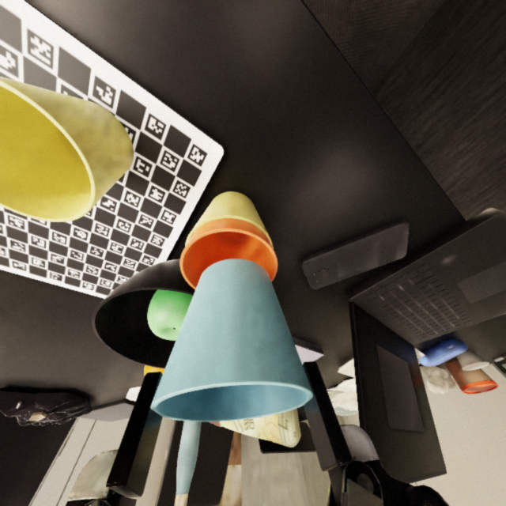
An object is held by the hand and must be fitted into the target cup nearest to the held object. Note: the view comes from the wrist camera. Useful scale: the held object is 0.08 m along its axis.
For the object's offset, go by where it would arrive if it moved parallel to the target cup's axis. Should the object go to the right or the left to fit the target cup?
It should go to the left.

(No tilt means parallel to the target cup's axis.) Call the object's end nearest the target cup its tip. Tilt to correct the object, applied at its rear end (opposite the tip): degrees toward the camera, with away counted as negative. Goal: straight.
1.7°

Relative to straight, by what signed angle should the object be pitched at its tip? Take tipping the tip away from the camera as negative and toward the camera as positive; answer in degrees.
-1.7°

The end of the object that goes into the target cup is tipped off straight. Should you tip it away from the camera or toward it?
away

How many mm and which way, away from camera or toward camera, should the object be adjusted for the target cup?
11.1 mm toward the camera.

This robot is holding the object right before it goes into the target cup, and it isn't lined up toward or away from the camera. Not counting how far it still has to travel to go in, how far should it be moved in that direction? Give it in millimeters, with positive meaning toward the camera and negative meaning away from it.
+11.1 mm
